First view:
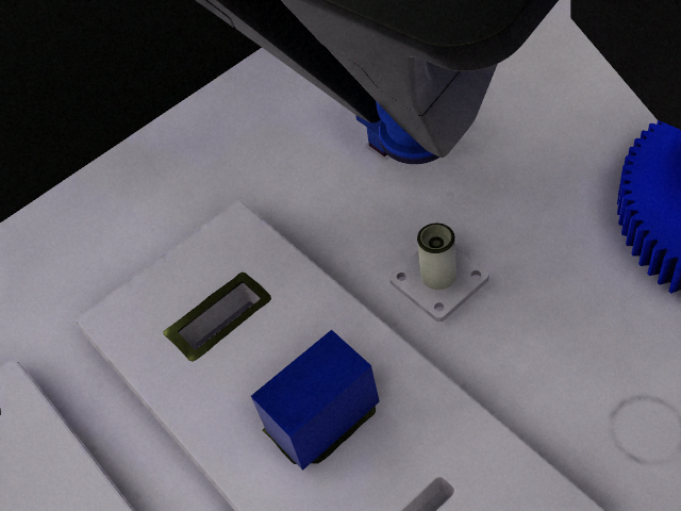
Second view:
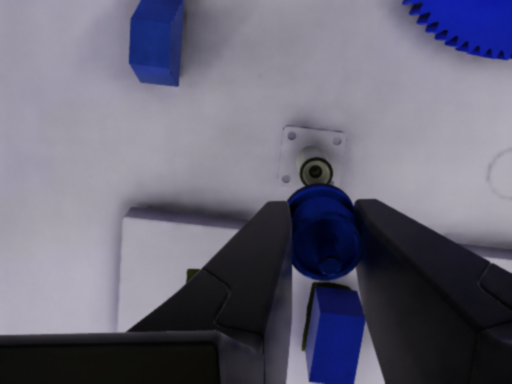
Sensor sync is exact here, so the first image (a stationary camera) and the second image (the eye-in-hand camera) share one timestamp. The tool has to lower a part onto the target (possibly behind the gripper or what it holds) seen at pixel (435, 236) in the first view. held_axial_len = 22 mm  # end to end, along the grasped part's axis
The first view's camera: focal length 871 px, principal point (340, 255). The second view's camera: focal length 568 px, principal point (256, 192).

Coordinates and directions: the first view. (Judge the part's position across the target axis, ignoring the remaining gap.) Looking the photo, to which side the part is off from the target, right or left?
Left
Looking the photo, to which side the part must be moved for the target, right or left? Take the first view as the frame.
Right
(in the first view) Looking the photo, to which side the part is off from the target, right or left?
Left
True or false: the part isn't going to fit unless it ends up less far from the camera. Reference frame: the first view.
True
